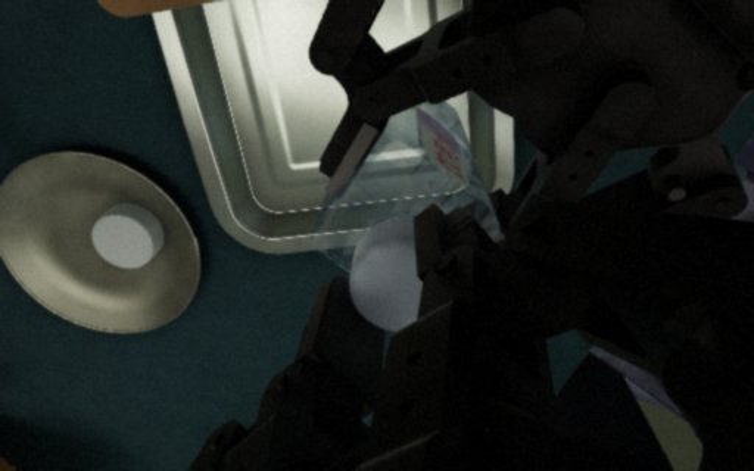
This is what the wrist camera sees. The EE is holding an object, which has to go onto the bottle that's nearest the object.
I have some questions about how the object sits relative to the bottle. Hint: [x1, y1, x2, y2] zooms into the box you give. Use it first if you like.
[280, 140, 510, 370]
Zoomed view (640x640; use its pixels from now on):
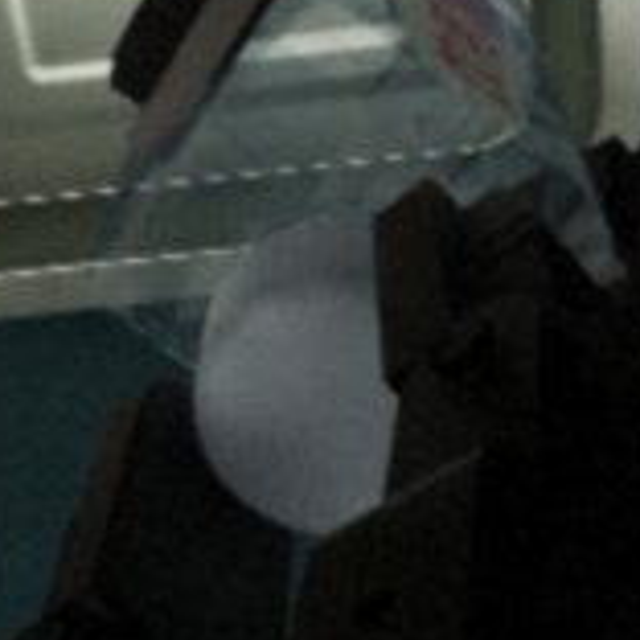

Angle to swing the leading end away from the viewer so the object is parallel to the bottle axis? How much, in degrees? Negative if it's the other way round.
-4

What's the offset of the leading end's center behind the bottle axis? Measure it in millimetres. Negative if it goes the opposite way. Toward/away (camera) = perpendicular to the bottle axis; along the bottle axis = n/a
-0.1

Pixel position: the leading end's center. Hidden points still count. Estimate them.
[341, 344]

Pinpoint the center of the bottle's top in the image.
[343, 289]

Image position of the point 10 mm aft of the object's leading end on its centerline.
[340, 388]

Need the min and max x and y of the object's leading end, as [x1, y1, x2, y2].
[204, 215, 480, 463]

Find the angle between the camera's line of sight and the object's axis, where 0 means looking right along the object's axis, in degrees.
26

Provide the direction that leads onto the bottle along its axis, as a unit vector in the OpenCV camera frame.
[0.05, -0.46, 0.89]

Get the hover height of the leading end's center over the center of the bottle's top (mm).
12.7

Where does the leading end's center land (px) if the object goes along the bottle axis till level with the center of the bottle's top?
[341, 288]
